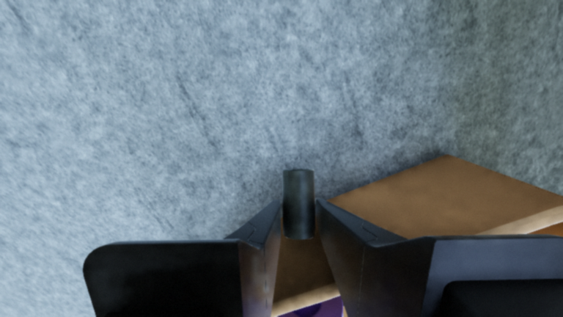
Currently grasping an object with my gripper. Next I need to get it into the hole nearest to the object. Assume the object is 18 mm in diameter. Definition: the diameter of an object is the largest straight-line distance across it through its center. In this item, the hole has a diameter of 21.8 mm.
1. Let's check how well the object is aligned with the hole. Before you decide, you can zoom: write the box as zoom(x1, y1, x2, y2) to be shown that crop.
zoom(210, 87, 440, 317)
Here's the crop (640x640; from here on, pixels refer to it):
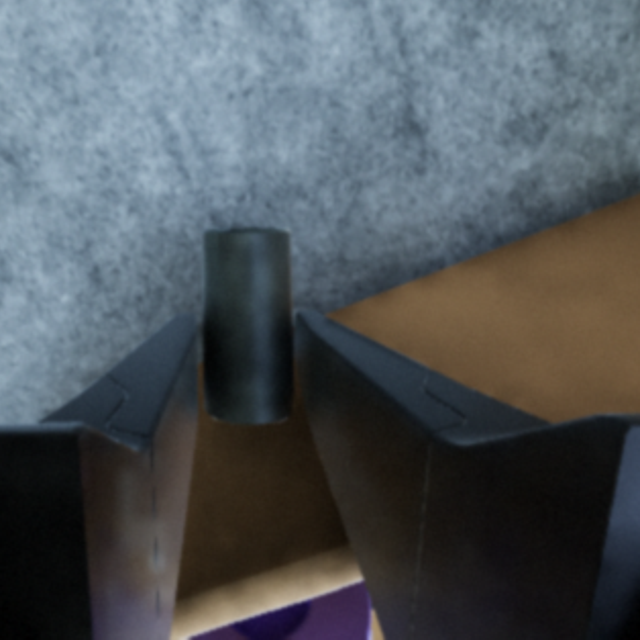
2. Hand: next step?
Swing the object's rear end 4.6° left and 22.5° toward the camera, pivoting on its leading end. Then guide it straight in.
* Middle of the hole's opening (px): (263, 587)
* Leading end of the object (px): (248, 409)
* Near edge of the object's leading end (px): (252, 428)
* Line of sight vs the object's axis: 69.9°
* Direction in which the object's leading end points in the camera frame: [0.01, 1.00, -0.04]
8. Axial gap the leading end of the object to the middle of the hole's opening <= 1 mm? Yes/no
No
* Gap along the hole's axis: 52.9 mm
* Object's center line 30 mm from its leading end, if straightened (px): (236, 276)
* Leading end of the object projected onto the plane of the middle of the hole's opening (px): (265, 589)
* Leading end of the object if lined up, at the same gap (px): (246, 408)
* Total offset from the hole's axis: 0.6 mm
